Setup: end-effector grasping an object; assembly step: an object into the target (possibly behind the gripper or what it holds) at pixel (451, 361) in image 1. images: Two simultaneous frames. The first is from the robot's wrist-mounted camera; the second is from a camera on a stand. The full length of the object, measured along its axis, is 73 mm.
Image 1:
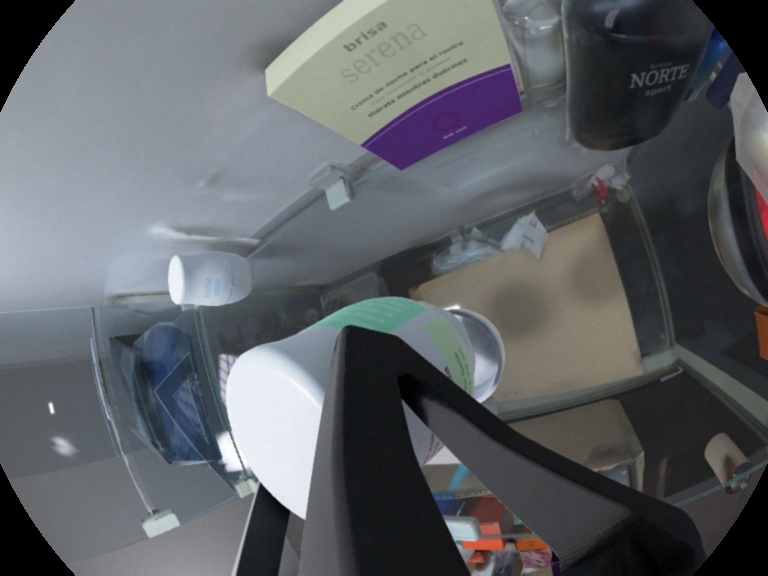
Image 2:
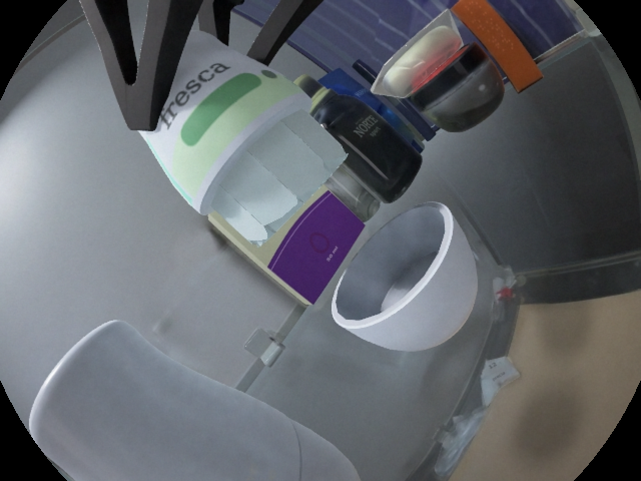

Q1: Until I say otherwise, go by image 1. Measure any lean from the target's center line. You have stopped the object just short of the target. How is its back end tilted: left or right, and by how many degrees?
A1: Right, 2°

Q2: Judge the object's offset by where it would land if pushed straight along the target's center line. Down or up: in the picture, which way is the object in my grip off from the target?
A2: up

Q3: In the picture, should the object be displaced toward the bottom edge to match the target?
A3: Yes
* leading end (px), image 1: [419, 357]
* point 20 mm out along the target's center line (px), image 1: [437, 373]
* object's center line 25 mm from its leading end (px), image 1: [390, 379]
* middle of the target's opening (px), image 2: [385, 258]
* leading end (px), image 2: [301, 199]
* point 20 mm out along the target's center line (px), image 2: [342, 218]
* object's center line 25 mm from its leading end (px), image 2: [249, 150]
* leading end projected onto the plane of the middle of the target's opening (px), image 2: [368, 260]
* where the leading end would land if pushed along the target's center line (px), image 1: [447, 340]

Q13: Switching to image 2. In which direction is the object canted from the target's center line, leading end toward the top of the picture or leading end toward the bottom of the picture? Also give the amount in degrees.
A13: 2 degrees down
